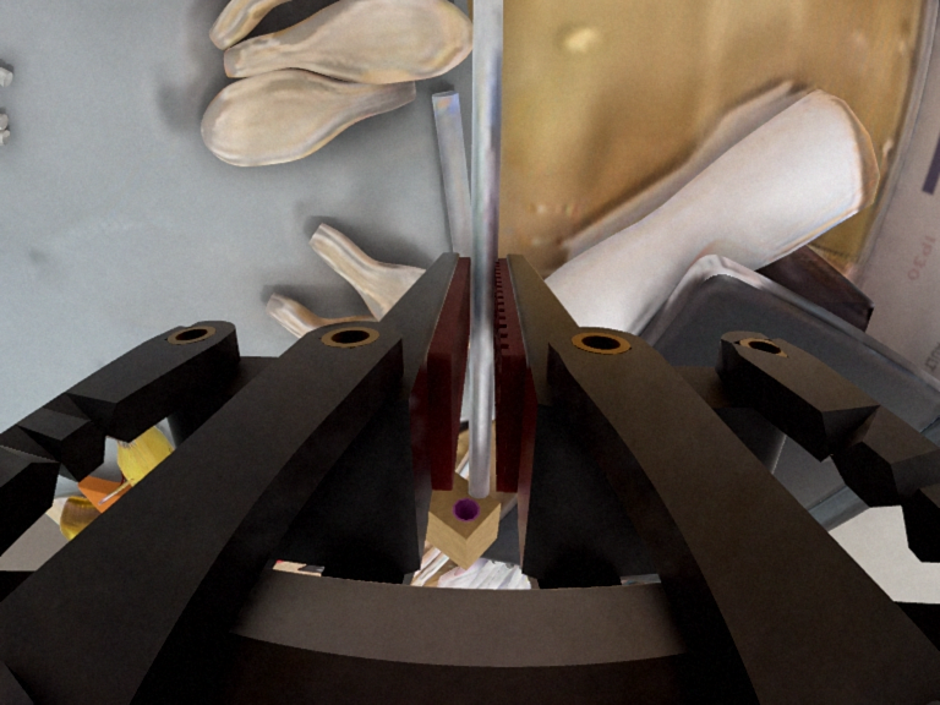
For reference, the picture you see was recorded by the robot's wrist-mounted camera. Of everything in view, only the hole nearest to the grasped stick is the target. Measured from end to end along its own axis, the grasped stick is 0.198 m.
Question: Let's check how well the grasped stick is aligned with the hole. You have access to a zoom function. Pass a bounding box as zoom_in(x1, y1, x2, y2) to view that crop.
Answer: zoom_in(400, 430, 530, 560)
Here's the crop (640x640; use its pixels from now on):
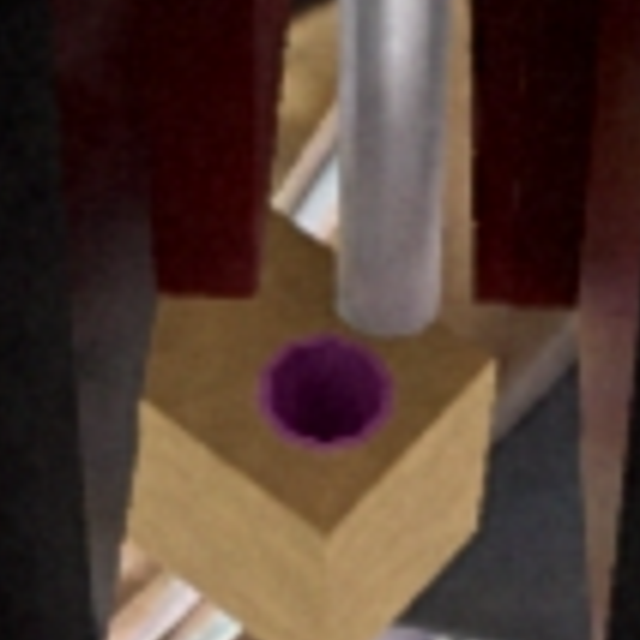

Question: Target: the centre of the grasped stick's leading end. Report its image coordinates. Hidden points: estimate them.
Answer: (387, 303)

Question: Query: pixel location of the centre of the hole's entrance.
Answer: (325, 391)

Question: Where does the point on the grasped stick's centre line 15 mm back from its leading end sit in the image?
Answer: (392, 136)

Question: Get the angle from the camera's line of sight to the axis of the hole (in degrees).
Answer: 29

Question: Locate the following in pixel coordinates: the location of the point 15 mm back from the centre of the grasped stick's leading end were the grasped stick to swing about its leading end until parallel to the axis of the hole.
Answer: (392, 183)

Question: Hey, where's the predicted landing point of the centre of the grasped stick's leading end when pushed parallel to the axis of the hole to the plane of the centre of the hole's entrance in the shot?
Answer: (385, 351)

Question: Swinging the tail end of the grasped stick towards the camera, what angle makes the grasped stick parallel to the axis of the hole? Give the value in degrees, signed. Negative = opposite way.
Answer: 15

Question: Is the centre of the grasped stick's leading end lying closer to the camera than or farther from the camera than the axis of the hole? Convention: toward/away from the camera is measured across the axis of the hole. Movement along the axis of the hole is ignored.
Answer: Farther

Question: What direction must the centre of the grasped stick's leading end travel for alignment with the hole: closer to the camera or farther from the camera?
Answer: Closer
